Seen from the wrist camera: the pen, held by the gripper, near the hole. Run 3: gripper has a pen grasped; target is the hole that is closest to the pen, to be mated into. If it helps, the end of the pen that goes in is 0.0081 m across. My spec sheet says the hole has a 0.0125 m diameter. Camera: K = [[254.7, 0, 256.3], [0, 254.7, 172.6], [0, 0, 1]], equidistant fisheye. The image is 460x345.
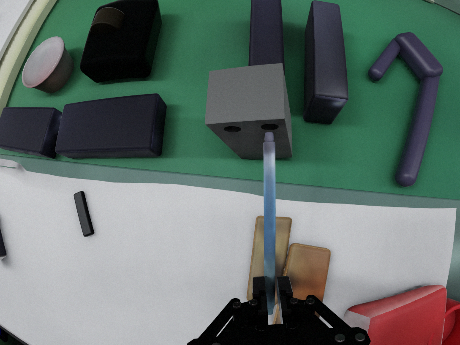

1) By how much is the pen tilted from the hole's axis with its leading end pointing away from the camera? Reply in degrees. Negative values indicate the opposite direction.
-10

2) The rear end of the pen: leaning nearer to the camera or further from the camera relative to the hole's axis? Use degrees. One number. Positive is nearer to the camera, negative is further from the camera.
-10
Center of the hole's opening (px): (269,126)
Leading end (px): (269,132)
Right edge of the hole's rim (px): (278,126)
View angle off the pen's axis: 81 degrees
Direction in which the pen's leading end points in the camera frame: [-0.01, -1.00, 0.00]
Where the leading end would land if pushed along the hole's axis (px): (269,126)
